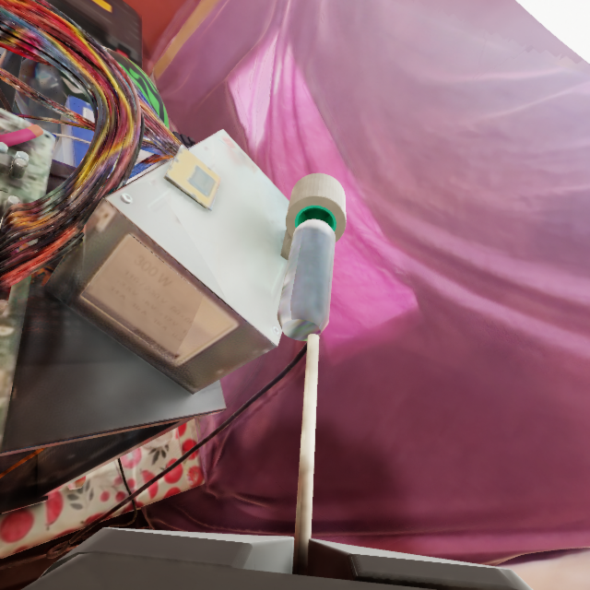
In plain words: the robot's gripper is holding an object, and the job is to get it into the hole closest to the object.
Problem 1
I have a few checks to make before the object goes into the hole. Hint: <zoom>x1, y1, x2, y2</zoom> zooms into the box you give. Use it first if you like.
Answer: <zoom>170, 90, 450, 370</zoom>
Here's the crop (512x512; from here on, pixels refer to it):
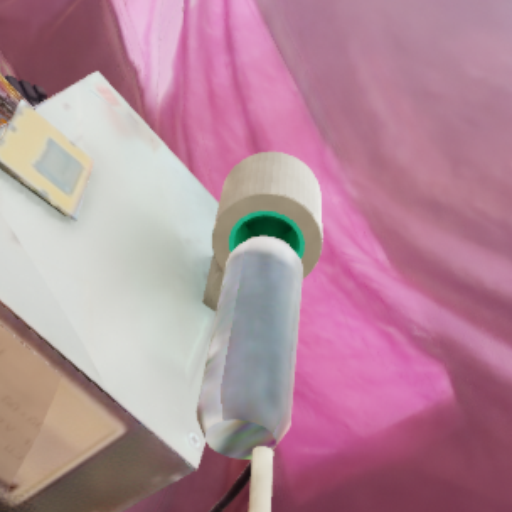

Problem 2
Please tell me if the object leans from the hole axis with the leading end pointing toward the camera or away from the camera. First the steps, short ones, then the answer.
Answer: If it were straight, the object would be seen about 31° from end-on
It's seen about 40° from end-on
Its tail end leans 40 - 31 = 9° away from the camera, so its leading end points toward the camera
=> Toward

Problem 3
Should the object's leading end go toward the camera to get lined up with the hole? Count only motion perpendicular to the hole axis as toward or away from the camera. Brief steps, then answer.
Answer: Leading end at (265, 258), hole at (266, 245)
Gap along the axis ≈ 34.0 mm
Pushed straight in, it lands at (271, 204)
Its miss has a component of 40.9 px toward the camera
Scale that way ≈ 2.68 px/mm
Offset = 40.9 / 2.68 = 15.3 mm
=> No
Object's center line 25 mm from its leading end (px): (259, 320)
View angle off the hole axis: 30 degrees
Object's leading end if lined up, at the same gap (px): (261, 302)
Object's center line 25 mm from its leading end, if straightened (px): (261, 309)
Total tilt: 9 degrees
